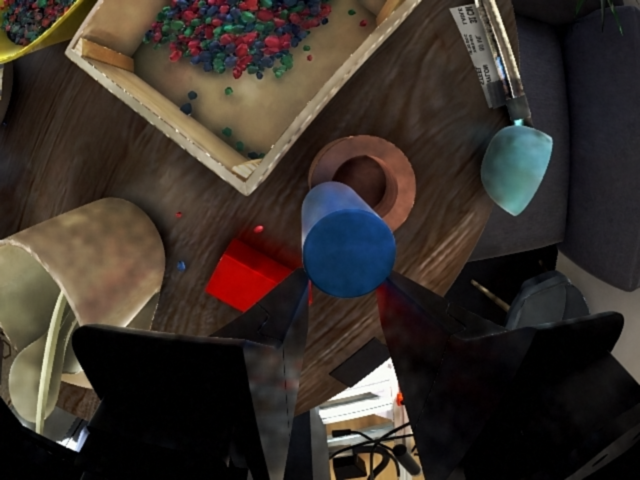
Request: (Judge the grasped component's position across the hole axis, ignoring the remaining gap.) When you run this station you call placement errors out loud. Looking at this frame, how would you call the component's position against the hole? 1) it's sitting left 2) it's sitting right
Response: 1
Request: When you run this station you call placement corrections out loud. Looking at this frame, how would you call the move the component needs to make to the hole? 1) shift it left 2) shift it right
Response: 2
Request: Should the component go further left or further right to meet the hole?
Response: right
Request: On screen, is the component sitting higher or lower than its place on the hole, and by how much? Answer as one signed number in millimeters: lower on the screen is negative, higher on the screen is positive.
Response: -10 mm
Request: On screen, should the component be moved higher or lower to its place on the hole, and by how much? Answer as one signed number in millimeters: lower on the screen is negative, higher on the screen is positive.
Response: +10 mm
